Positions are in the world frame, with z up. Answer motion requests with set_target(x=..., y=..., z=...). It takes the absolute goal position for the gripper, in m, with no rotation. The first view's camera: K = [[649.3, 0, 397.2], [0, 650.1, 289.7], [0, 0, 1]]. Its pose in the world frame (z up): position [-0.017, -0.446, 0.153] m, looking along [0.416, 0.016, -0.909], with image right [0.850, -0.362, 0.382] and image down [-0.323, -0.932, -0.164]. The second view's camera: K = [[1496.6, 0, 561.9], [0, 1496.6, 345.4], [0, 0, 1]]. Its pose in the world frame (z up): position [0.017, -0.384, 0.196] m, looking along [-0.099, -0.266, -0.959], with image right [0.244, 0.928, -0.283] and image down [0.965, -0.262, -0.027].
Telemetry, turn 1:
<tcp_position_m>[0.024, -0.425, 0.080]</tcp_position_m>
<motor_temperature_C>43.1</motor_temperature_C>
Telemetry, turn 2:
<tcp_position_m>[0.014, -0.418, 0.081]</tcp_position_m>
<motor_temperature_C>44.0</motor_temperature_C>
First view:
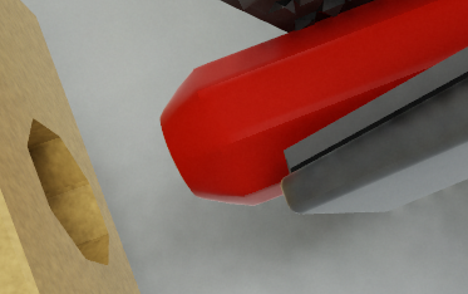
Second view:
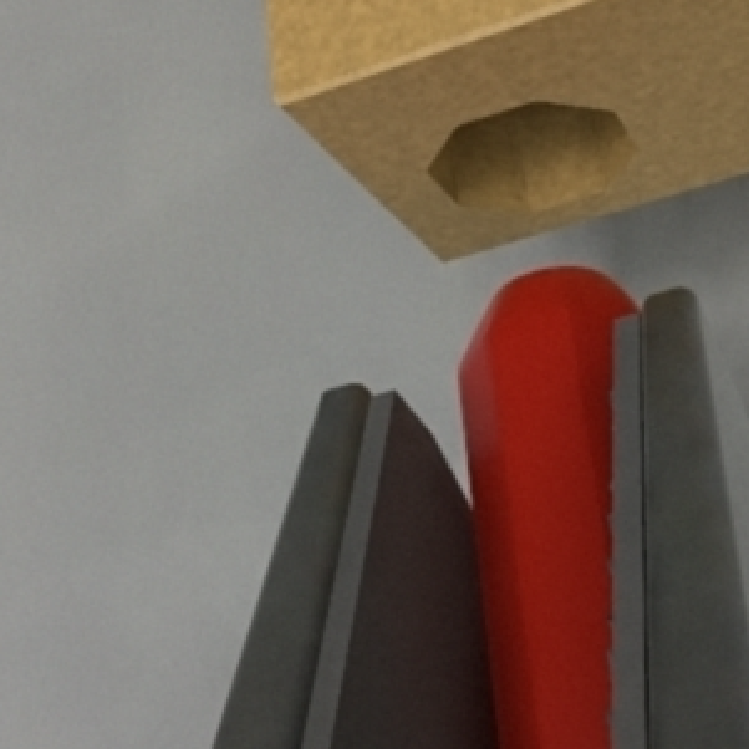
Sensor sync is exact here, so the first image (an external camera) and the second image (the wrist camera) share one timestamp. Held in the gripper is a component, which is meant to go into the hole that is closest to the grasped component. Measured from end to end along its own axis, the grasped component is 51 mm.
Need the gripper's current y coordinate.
-0.418 m
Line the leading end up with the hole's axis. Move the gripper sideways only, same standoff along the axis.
set_target(x=0.014, y=-0.418, z=0.081)
